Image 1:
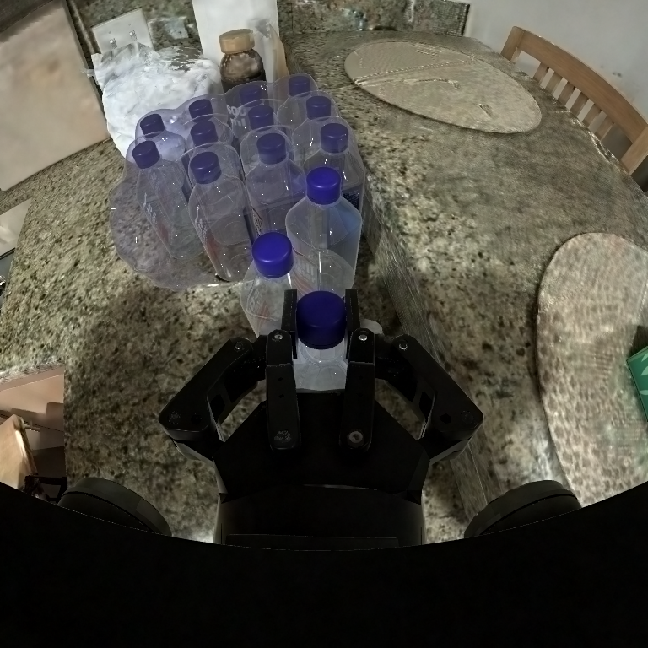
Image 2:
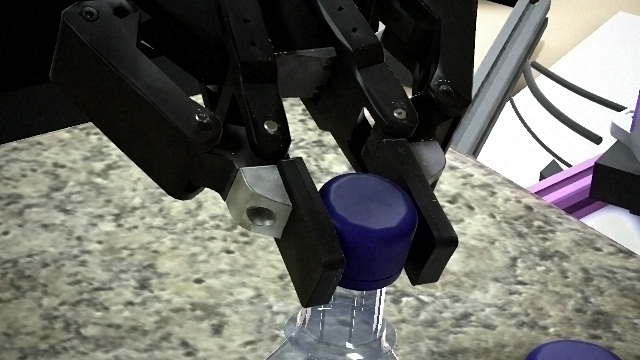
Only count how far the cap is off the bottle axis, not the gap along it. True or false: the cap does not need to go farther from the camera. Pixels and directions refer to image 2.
True
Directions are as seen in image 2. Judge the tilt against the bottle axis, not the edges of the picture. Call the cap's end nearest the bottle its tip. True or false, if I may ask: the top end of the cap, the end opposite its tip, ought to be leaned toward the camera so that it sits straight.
False
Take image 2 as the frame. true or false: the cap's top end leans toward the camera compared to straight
true
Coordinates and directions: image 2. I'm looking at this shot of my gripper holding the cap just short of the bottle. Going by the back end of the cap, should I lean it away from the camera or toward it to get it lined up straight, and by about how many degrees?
Away from the camera, 13.7°
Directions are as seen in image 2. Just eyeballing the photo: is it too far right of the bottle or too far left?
It's too far right.
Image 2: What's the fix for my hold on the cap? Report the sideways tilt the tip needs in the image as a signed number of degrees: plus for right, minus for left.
8.2°
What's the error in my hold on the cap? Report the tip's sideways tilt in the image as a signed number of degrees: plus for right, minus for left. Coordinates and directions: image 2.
-8.2°
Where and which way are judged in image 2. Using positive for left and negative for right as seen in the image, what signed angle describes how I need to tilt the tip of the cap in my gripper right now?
-8.2°
